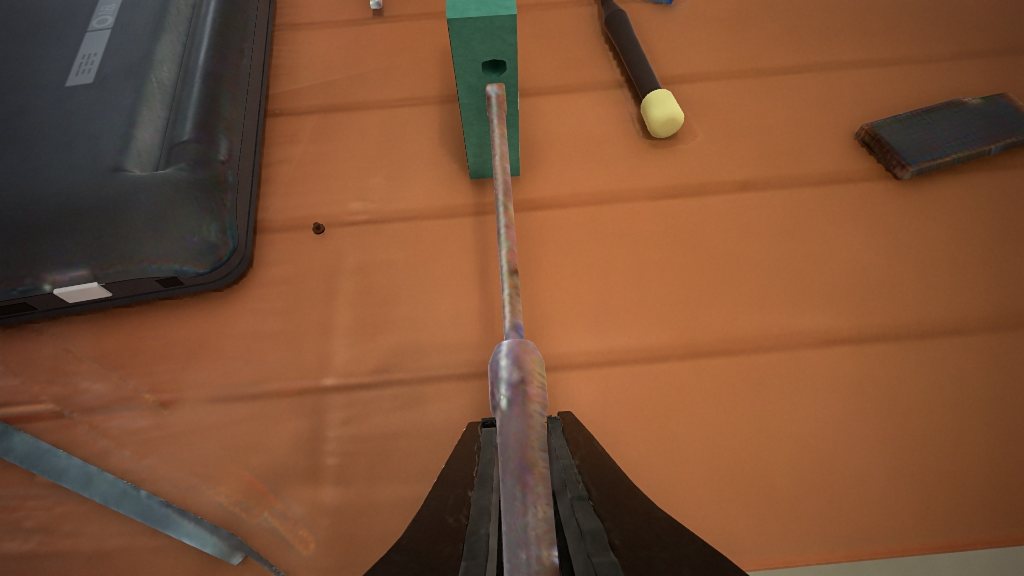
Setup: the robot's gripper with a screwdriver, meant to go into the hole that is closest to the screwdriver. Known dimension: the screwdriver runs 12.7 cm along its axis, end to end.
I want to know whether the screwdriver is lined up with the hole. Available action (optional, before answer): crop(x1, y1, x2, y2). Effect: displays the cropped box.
crop(400, 0, 580, 180)
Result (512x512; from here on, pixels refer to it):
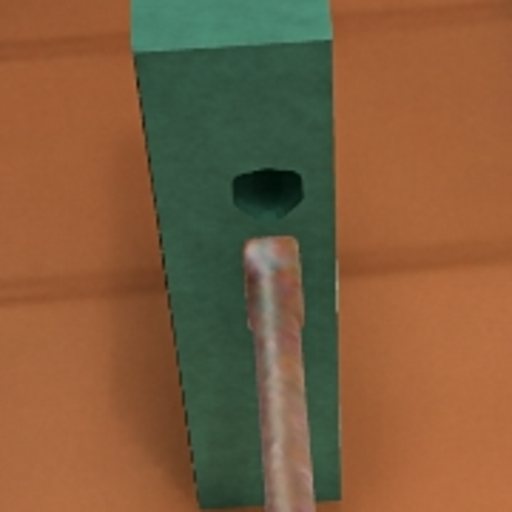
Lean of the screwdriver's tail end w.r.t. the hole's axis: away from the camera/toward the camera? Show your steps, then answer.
If it were straight, the screwdriver would be seen about 38° from end-on
It's seen about 43° from end-on
Its tail end leans 43 - 38 = 5° away from the camera, so its leading end points toward the camera
=> away
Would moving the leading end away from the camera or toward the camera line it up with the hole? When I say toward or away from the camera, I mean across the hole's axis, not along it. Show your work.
Leading end at (270, 244), hole at (267, 195)
Gap along the axis ≈ 9.6 mm
Pushed straight in, it lands at (265, 179)
Its miss has a component of 16.2 px toward the camera
Scale that way ≈ 8.98 px/mm
Offset = 16.2 / 8.98 = 1.8 mm
=> away
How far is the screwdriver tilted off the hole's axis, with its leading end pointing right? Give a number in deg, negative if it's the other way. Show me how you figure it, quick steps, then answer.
Leading end at (270, 244)
20 mm back along its center line: (283, 410)
If it were straight, that would be at (281, 396)
The difference has a component of 0.4 px right
At about 11.36 px/mm, that's 0.4 / 11.36 = 0.0 mm
Its tail end leans asin(0.0 / 20) = 0° that way
=> 0
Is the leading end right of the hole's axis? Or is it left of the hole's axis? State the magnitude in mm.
left, 0.1 mm
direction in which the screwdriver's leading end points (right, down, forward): [-0.07, -0.90, 0.42]
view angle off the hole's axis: 36 degrees
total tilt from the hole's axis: 5 degrees
